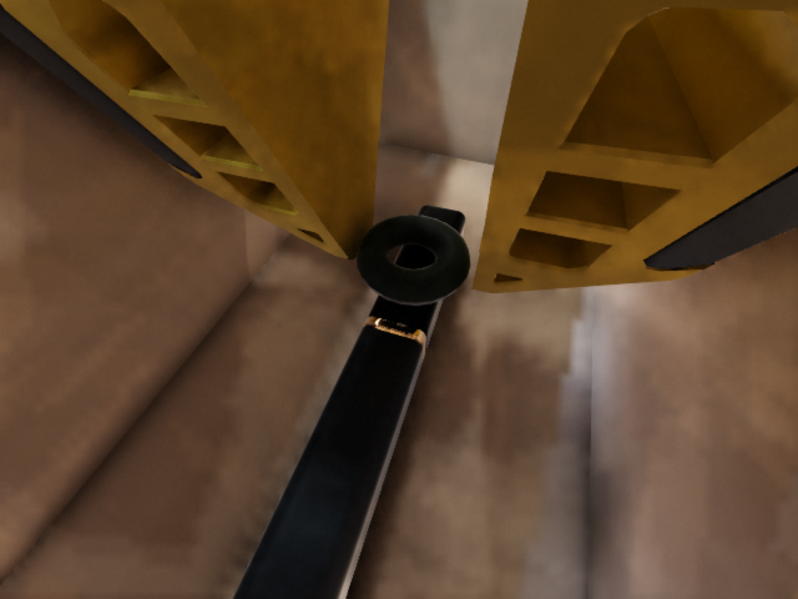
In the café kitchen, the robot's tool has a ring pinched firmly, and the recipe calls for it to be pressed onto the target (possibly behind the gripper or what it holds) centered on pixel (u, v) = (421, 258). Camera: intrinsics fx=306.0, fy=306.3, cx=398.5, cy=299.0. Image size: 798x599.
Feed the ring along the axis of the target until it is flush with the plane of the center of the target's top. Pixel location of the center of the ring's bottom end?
(412, 277)
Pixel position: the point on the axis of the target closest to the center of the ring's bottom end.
(422, 247)
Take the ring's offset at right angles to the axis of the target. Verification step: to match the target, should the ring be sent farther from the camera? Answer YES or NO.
YES
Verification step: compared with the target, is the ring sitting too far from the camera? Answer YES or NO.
NO
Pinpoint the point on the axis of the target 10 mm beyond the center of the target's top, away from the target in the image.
(423, 229)
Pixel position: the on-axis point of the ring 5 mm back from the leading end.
(413, 250)
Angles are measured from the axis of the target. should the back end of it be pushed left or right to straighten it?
left
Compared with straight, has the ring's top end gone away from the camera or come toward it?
Away
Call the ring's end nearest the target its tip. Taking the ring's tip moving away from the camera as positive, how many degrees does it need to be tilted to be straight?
5.1°
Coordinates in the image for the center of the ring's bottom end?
(412, 266)
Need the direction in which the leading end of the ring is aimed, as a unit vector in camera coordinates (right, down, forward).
[-0.01, 0.65, 0.76]
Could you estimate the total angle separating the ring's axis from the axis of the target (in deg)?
5.4
